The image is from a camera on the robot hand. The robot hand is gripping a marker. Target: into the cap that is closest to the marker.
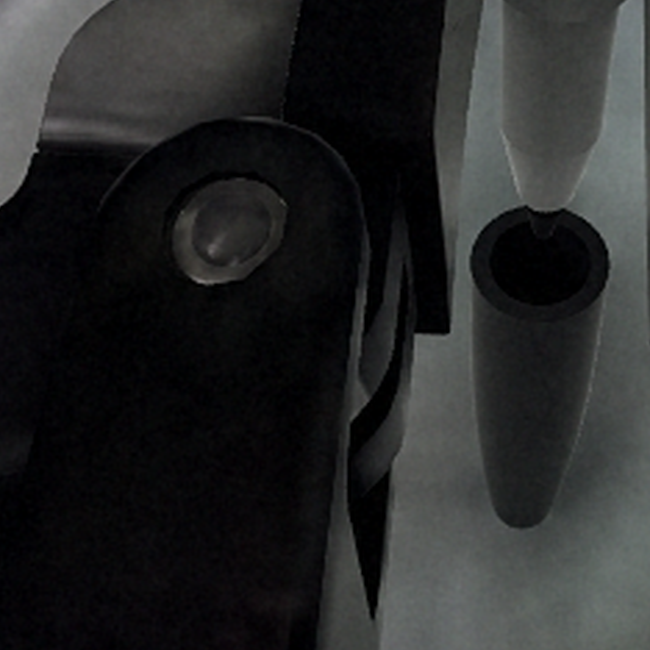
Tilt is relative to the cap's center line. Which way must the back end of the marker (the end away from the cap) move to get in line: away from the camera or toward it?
Away from the camera
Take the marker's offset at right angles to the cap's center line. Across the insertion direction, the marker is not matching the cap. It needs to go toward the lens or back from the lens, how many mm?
Back from the lens, 2 mm.
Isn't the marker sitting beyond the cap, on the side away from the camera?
No
